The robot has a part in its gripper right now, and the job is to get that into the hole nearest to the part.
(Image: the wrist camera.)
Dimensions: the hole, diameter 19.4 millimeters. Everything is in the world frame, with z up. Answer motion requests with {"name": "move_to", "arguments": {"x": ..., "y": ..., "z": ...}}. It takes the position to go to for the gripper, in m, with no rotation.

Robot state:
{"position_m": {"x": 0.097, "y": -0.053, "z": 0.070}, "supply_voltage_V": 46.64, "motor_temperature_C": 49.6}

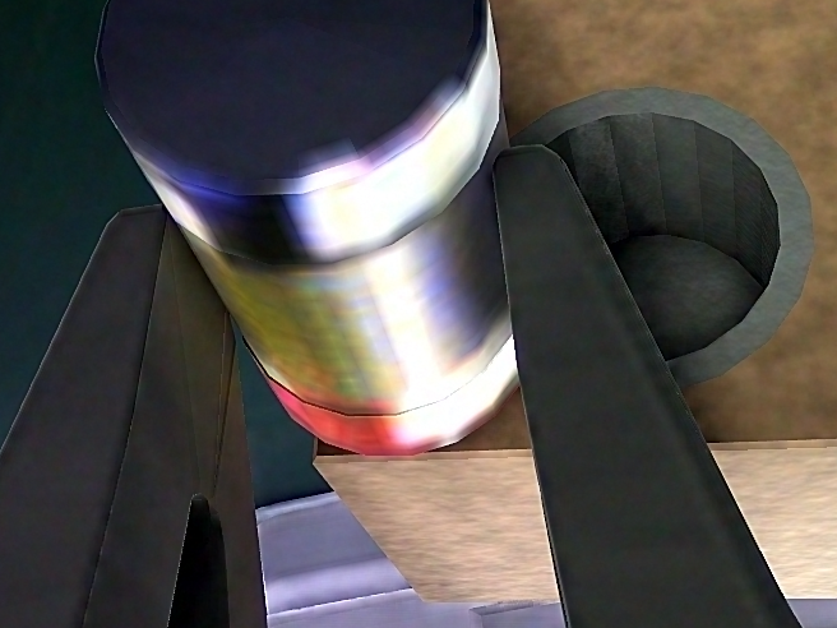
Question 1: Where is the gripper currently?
{"x": 0.097, "y": -0.053, "z": 0.070}
